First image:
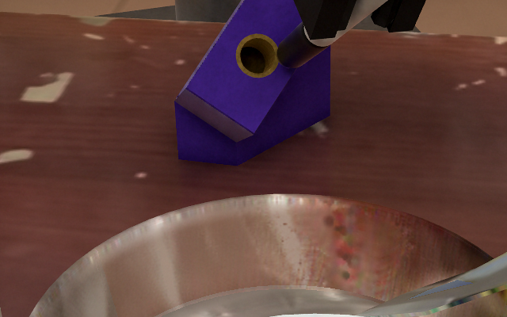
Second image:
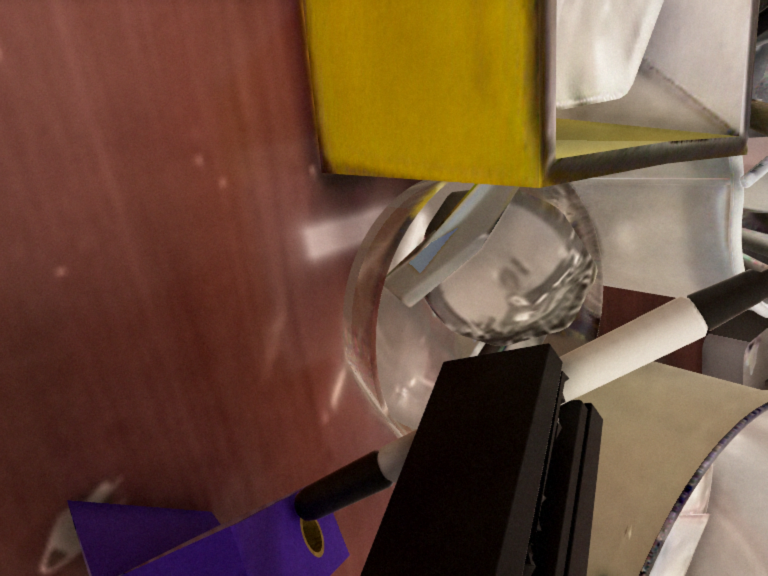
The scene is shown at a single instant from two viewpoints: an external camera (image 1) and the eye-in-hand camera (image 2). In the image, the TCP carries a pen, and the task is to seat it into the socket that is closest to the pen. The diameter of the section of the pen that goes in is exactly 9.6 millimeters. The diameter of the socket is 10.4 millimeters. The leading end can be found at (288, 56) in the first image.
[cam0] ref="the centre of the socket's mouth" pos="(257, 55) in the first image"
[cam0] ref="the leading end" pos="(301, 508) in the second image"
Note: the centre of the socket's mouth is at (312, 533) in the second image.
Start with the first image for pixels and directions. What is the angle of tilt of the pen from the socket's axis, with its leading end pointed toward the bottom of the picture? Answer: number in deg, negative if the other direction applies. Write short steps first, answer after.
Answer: Leading end at (288, 56)
10 mm back along its center line: (298, 47)
If it were straight, that would be at (294, 51)
The difference has a component of 4.2 px toward the top of the picture
At about 3.48 px/mm, that's 4.2 / 3.48 = 1.2 mm
Its tail end leans asin(1.2 / 10) = 7° that way, so its leading end points toward the bottom of the picture
=> 7

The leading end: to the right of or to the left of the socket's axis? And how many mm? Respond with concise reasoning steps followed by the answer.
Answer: Leading end at (288, 56), socket at (257, 55)
Gap along the axis ≈ 1.6 mm
Pushed straight in, it lands at (287, 57)
Its miss has a component of 29.4 px to the right
Scale that way ≈ 3.34 px/mm
Offset = 29.4 / 3.34 = 8.8 mm
=> right, 8.8 mm

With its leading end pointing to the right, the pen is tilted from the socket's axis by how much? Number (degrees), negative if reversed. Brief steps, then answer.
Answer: Leading end at (288, 56)
10 mm back along its center line: (298, 47)
If it were straight, that would be at (294, 51)
The difference has a component of 4.3 px to the right
At about 3.43 px/mm, that's 4.3 / 3.43 = 1.3 mm
Its tail end leans asin(1.3 / 10) = 7° that way, so its leading end points to the left
=> -7
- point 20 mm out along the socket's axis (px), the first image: (269, 45)
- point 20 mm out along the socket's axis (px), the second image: (376, 504)
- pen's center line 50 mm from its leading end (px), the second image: (459, 430)
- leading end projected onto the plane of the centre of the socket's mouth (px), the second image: (296, 510)

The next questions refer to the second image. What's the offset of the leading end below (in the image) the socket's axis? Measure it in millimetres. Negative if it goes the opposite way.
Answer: -7.1

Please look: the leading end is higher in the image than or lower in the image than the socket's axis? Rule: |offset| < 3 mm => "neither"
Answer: higher
